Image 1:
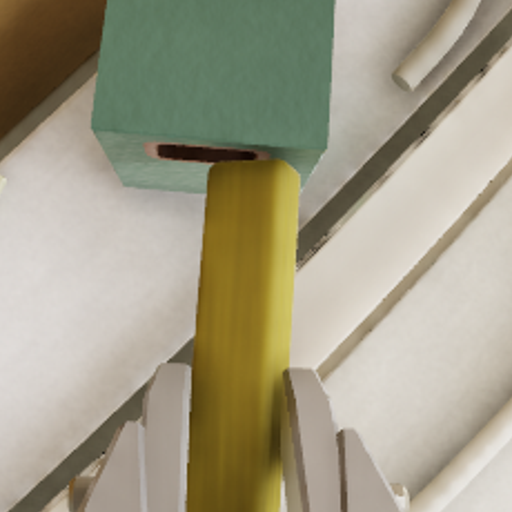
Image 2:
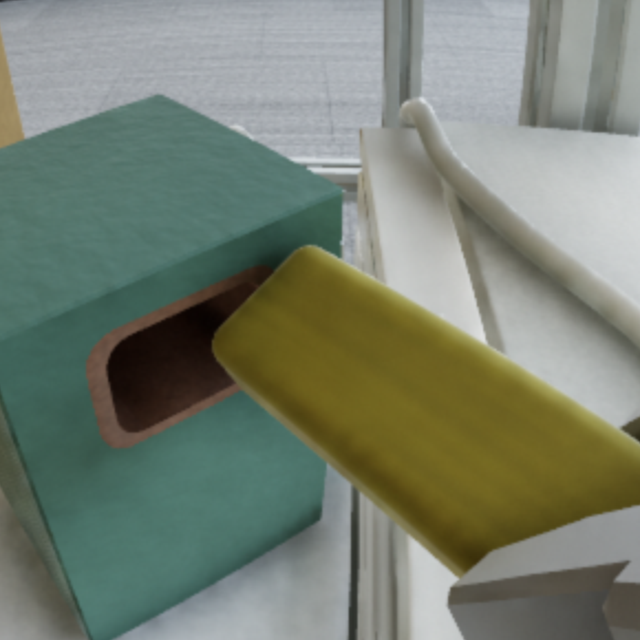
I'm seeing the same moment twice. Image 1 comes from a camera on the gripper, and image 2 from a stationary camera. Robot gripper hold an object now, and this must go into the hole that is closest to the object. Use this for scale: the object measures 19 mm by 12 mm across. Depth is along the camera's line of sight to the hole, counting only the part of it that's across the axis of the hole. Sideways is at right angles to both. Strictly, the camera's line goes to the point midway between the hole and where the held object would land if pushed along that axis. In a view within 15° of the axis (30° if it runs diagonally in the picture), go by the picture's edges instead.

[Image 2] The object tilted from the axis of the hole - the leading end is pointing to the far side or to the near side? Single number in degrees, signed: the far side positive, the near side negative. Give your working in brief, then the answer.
If it were straight, the object would be seen about 51° from end-on
It's seen about 47° from end-on
Its tail end leans 51 - 47 = 4° to the near side, so its leading end points to the far side
Final answer: 4
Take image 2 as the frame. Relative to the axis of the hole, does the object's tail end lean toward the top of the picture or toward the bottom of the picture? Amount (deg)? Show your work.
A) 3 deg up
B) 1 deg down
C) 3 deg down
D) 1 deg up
Leading end at (269, 311)
30 mm back along its center line: (445, 437)
If it were straight, that would be at (440, 454)
The difference has a component of 14.3 px toward the top of the picture
At about 9.76 px/mm, that's 14.3 / 9.76 = 1.5 mm
Its tail end leans asin(1.5 / 30) = 3° that way, so its leading end points toward the bottom of the picture
Final answer: A
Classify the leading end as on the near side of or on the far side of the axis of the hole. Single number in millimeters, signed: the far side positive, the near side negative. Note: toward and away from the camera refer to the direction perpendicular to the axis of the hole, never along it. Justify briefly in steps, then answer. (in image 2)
Image 2: leading end at (269, 311), hole at (191, 359)
Image 1: leading end at (254, 164), hole at (206, 155)
Let g be the gap along the axis, d the offset away from image 2's camera, and s the offset downward in image 2
s ≈ -11.0 mm
In image 2 it looks 2.8 mm out along the axis: 0.75 g + 0.65 d + 0.05 s = 2.8
In image 1 it looks 1.1 mm out along the axis: 0.98 g + 0.17 d + 0.11 s = 1.1
Solving: g = 1.8 mm, d = 3.0 mm
Final answer: 3.0
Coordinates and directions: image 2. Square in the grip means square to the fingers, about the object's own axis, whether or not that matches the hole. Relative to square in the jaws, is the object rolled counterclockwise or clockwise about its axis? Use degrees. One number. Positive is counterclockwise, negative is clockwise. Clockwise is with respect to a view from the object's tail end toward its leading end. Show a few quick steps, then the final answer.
Across its leading end, its midline runs from (219, 362) to (317, 261)
Square in the fingers, that would run from (209, 338) to (323, 286)
So it's rolled about 27° counterclockwise
Final answer: 27
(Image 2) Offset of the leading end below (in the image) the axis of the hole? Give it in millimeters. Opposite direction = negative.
-11.0
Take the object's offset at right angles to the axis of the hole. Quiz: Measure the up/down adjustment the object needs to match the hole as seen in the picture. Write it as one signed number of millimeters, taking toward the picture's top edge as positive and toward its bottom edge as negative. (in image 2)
-11.0 mm
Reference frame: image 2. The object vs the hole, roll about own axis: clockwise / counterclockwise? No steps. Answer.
counterclockwise
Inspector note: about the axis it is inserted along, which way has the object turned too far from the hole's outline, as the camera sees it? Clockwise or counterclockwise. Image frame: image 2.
counterclockwise
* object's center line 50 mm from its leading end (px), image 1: (238, 393)
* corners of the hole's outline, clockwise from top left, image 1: (153, 142), (259, 152), (256, 166), (158, 157)
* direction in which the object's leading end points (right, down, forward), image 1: [0.07, -0.93, 0.36]
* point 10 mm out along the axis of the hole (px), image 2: (237, 404)
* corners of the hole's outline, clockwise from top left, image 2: (101, 348), (263, 273), (265, 368), (121, 441)
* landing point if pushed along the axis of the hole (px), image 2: (259, 303)
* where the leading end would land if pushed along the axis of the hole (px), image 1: (255, 155)
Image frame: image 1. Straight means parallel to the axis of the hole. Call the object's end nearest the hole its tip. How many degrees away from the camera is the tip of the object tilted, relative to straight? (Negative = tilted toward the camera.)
5°
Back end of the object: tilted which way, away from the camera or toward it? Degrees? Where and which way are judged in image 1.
Toward the camera, 5°
